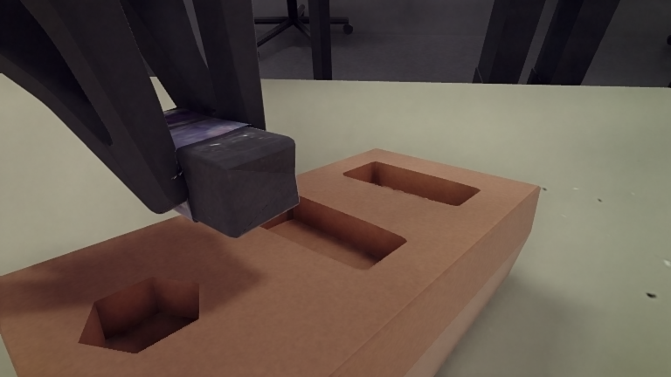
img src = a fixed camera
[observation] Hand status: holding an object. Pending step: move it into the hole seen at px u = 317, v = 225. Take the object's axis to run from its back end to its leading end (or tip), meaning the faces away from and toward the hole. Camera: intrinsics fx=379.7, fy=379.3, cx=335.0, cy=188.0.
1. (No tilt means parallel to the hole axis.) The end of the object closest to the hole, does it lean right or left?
It leans right.
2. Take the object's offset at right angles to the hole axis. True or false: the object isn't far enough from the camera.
True
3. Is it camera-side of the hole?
Yes.
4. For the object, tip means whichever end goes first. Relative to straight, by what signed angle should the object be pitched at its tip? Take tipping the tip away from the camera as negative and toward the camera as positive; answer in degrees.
+3°
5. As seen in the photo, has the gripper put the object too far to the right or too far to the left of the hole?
It has put it too far to the left.
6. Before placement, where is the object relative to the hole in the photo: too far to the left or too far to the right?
It's too far to the left.
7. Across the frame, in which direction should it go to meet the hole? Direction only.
right
